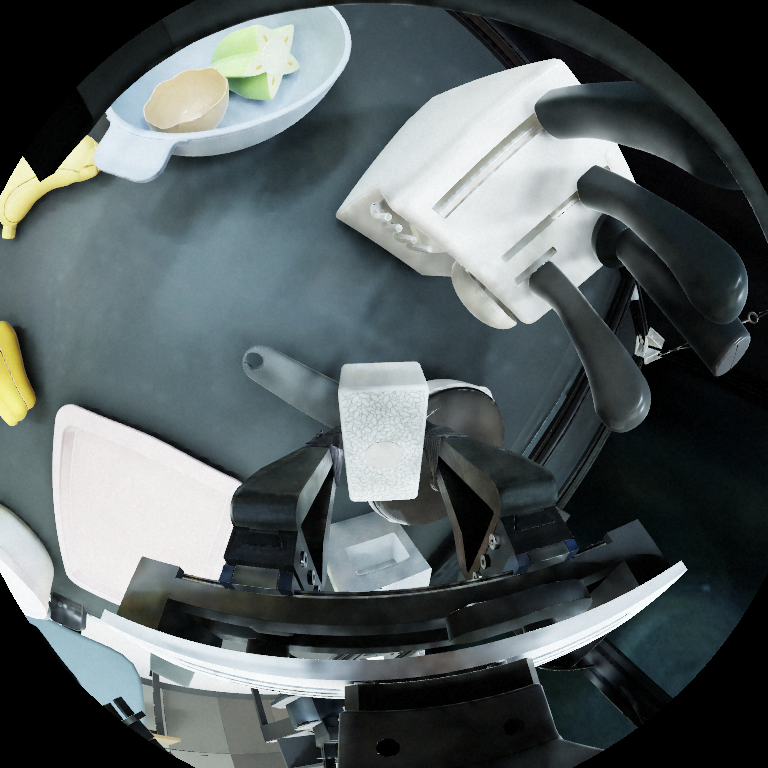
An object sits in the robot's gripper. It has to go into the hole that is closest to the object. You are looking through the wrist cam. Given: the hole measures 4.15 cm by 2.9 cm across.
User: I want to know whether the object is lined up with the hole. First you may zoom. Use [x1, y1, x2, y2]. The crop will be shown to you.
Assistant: [200, 280, 530, 610]
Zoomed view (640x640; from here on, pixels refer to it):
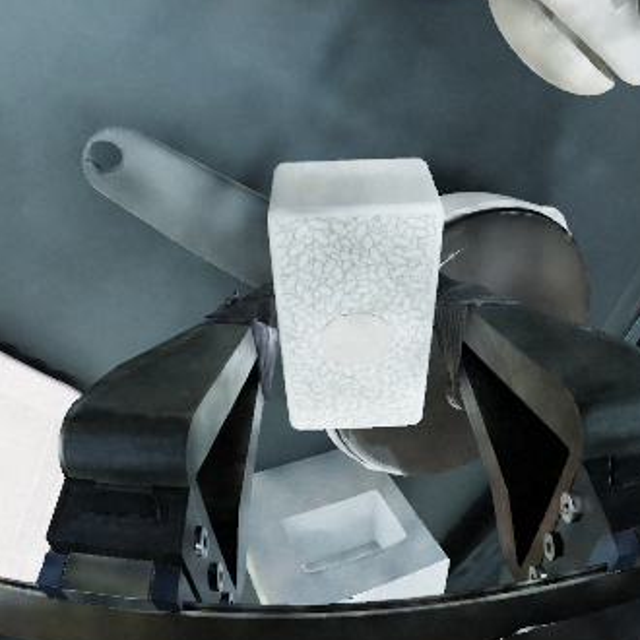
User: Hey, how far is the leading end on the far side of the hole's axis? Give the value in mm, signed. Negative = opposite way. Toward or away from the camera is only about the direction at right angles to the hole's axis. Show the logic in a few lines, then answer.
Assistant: Leading end at [354, 398], hole at [343, 530]
Gap along the axis ≈ 76.5 mm
Pushed straight in, it lands at [360, 547]
Its miss has a component of 17.4 px closer to the camera
Scale that way ≈ 2.04 px/mm
Offset = 17.4 / 2.04 = 8.5 mm
=> -8.5
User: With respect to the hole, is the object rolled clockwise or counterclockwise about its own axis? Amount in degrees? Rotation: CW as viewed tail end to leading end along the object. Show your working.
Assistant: Across its leading end, its midline runs from [294, 401] to [415, 395]
Matched to the hole, that would run from [297, 417] to [408, 380]
So it's rolled about 21° clockwise
=> Clockwise, 21°
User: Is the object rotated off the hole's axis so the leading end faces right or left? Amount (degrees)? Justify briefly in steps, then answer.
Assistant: Leading end at [354, 398]
50 mm back along its center line: [352, 260]
If it were straight, that would be at [349, 243]
The difference has a component of 1.5 px right
At about 4.15 px/mm, that's 1.5 / 4.15 = 0.4 mm
Its tail end leans asin(0.4 / 50) = 0° that way
=> 0°
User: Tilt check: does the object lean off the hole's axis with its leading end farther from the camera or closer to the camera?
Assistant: Farther
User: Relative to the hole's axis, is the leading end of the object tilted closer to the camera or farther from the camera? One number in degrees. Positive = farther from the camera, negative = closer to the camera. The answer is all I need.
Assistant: 9
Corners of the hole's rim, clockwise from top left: [280, 520], [376, 489], [409, 538], [306, 575]
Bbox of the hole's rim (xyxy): [280, 489, 409, 575]
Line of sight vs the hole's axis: 36°
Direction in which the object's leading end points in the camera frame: [0.01, 0.87, 0.50]
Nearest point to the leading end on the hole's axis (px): [334, 381]
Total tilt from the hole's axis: 9°
